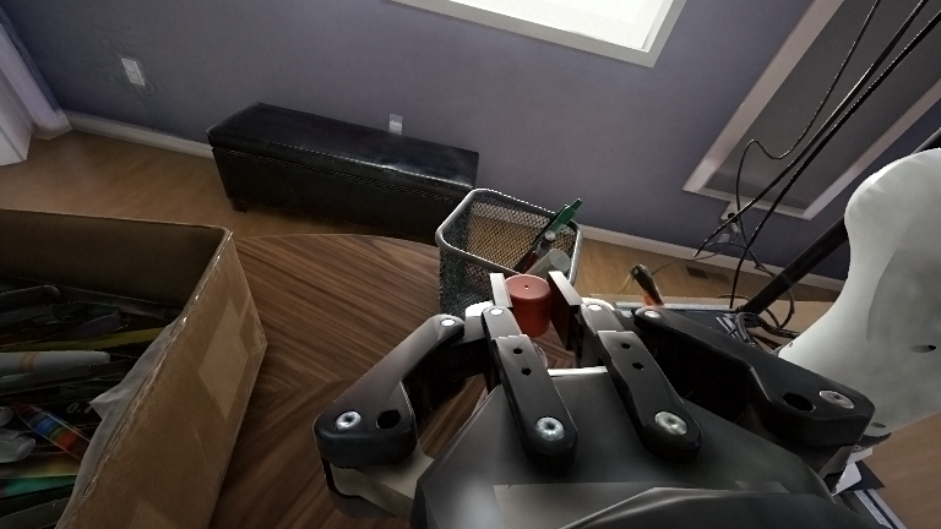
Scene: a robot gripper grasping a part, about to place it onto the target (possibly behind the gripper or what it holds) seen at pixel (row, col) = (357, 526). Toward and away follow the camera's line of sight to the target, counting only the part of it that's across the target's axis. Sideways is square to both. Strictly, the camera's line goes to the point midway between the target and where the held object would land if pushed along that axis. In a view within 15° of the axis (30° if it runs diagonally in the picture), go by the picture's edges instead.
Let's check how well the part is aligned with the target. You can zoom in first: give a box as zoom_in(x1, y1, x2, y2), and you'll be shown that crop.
zoom_in(440, 250, 600, 410)
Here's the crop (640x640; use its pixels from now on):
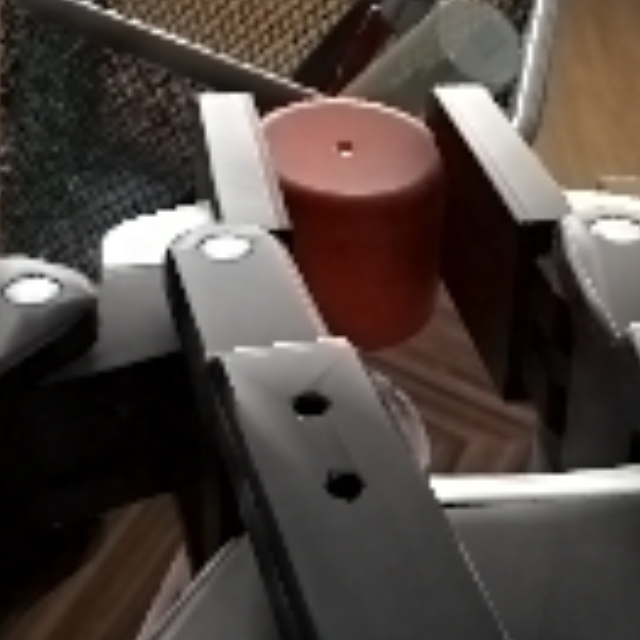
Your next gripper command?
Swing the part's top 17 degrees right and 5 degrees to the near side, pivoting on its bottom. Shift the part 9.8 mm right and 3.8 mm to the near side. Then push it straight on.
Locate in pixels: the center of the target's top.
(346, 428)
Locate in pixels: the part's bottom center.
(335, 288)
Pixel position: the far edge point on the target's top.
(375, 370)
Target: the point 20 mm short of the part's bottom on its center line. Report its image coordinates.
(344, 158)
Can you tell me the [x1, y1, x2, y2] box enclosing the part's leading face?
[234, 229, 437, 355]
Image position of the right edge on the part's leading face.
(434, 316)
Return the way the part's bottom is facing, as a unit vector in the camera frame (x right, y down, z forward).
[0.01, 0.88, 0.47]
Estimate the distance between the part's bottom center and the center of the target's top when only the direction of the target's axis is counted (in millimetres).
18.7 mm
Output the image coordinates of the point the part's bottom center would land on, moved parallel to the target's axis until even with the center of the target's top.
(292, 372)
